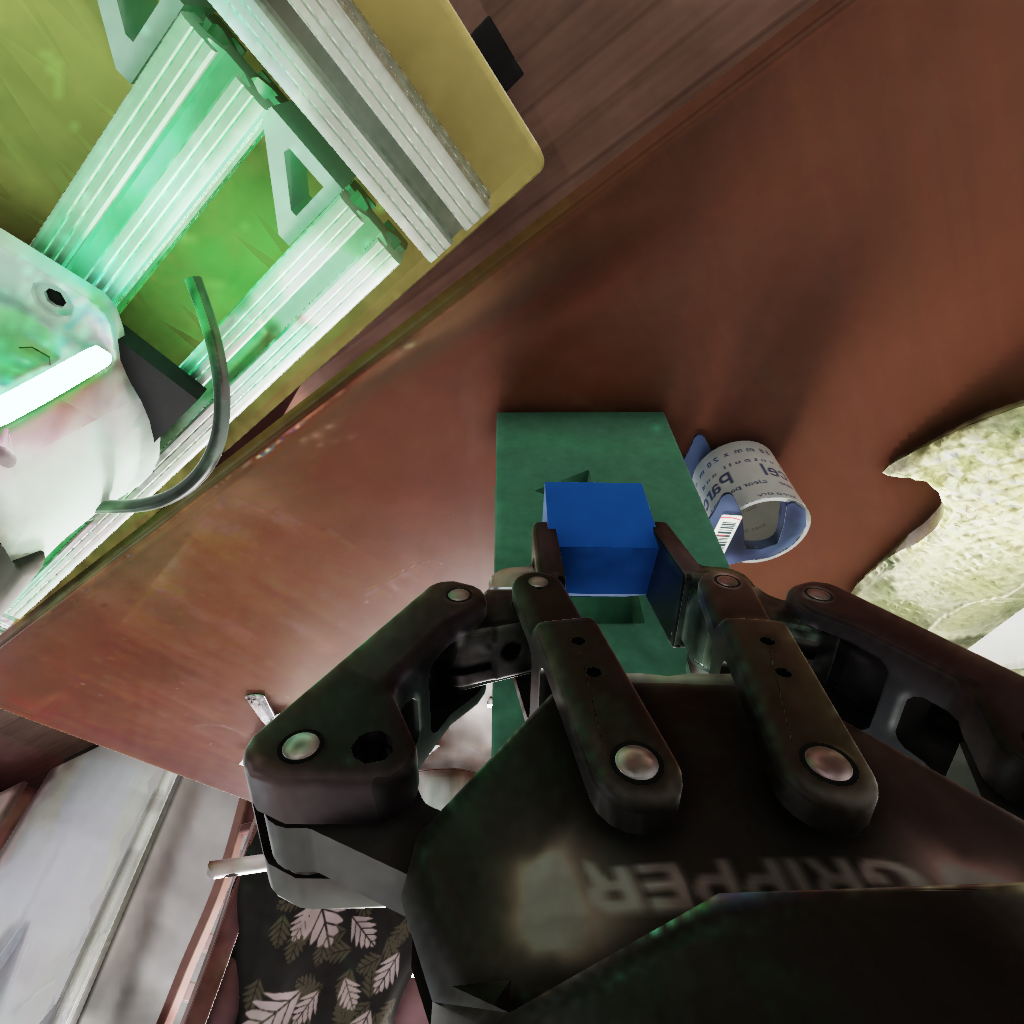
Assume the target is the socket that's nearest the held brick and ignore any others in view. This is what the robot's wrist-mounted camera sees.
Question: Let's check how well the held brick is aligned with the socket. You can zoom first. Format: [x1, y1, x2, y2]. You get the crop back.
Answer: [400, 440, 710, 750]
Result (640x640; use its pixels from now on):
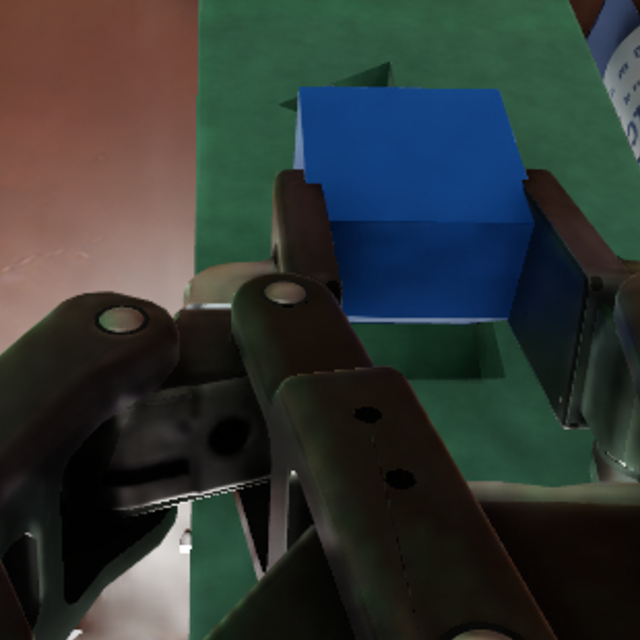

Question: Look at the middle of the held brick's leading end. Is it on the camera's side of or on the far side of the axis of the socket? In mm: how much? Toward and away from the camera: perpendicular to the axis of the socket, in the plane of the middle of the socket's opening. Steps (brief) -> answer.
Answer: Leading end at (394, 264), socket at (388, 299)
Gap along the axis ≈ 26.3 mm
Pushed straight in, it lands at (379, 365)
Its miss has a component of 66.7 px towards the camera
Scale that way ≈ 4.26 px/mm
Offset = 66.7 / 4.26 = 15.7 mm
So: 15.7 mm to the camera's side

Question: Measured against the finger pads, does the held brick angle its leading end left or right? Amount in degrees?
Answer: 1° right

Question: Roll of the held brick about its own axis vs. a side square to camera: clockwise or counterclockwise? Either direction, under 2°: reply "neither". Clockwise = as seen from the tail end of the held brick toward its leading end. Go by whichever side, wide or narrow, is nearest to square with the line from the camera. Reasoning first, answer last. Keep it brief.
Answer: Across its leading end, its midline runs from (309, 263) to (479, 265)
Square to the camera, that would run from (310, 251) to (480, 278)
So it's rolled about 12° counterclockwise
So: Counterclockwise

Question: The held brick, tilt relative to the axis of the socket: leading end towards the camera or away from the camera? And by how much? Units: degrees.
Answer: 3° towards

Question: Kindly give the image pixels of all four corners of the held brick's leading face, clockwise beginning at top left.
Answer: (305, 206), (466, 209), (495, 329), (313, 327)

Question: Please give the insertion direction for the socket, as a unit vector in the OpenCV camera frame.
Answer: [0.00, 0.75, 0.66]

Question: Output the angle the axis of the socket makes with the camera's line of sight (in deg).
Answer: 41

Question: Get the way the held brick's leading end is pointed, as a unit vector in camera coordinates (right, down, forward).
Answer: [-0.01, 0.78, 0.62]
